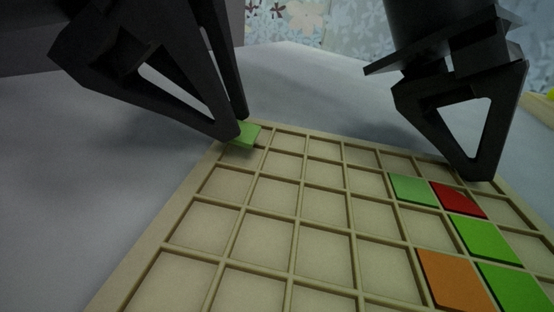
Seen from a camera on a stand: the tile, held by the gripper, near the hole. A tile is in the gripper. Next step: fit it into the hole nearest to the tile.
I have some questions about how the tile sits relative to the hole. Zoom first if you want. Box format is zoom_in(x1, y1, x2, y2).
zoom_in(180, 100, 280, 200)
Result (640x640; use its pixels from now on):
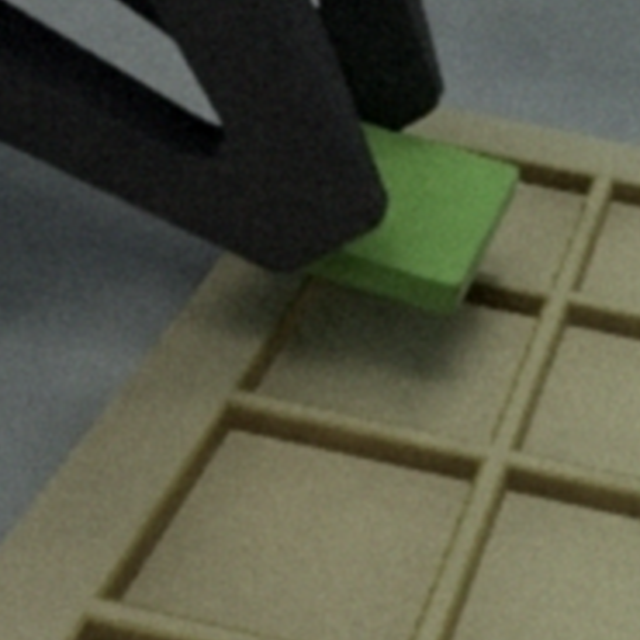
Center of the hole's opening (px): (403, 339)
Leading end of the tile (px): (374, 218)
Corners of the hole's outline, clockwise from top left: (329, 250), (546, 296), (488, 442), (239, 387)
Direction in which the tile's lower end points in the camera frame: [-0.23, 0.76, 0.60]
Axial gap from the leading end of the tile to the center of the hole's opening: 11 mm
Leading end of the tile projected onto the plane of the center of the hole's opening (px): (371, 303)
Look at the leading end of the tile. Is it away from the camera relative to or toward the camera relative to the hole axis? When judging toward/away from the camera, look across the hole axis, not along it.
Away
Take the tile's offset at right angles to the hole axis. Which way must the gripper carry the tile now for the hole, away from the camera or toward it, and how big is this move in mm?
Toward the camera, 6 mm.
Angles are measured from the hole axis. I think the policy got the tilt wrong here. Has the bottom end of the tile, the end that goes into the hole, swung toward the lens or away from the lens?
away
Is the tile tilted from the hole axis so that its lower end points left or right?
Left
